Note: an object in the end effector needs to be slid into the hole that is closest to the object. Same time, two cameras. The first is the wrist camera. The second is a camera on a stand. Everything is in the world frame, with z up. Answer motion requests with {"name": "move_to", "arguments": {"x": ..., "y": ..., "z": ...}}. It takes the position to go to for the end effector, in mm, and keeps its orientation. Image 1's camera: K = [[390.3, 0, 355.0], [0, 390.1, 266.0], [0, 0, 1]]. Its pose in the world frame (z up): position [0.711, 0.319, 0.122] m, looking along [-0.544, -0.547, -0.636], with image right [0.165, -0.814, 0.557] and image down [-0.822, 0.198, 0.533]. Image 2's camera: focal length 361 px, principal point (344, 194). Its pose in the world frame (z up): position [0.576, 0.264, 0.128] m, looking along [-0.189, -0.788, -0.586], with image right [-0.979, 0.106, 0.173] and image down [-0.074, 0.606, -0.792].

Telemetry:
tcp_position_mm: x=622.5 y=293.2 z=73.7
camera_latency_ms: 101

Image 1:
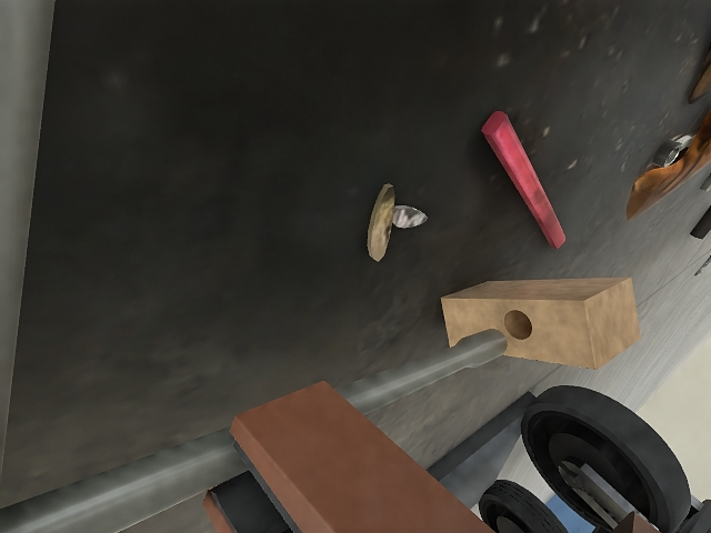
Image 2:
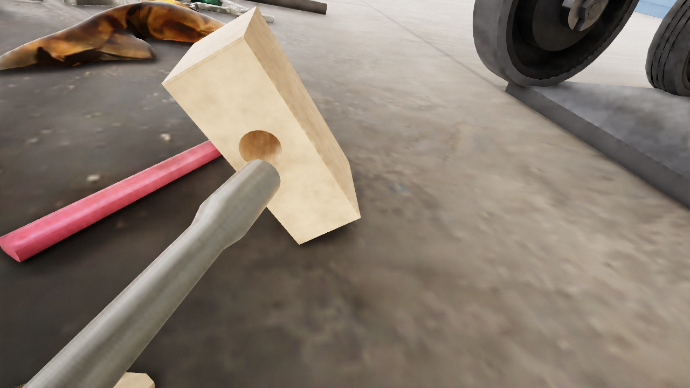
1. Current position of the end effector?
x=622.5 y=293.2 z=73.7

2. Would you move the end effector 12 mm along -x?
{"name": "move_to", "arguments": {"x": 610.5, "y": 293.2, "z": 73.7}}
